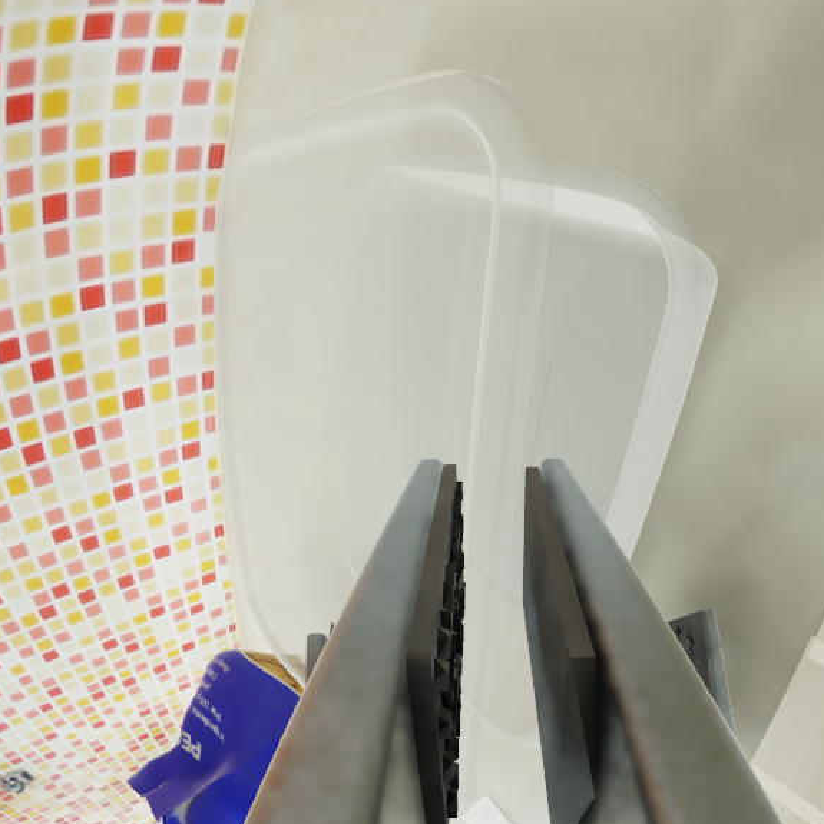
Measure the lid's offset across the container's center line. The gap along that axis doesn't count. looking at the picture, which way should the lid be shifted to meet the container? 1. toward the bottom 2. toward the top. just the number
1

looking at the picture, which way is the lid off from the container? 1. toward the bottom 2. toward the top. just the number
2

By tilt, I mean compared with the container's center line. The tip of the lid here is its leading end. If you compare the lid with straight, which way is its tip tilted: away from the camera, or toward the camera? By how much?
Away from the camera, 4 degrees

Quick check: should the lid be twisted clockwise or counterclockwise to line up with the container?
clockwise

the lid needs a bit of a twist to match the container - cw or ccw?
cw

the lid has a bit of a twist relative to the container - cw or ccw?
ccw

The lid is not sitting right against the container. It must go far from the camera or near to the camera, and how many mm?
Far from the camera, by 2 mm.

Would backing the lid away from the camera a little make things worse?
No
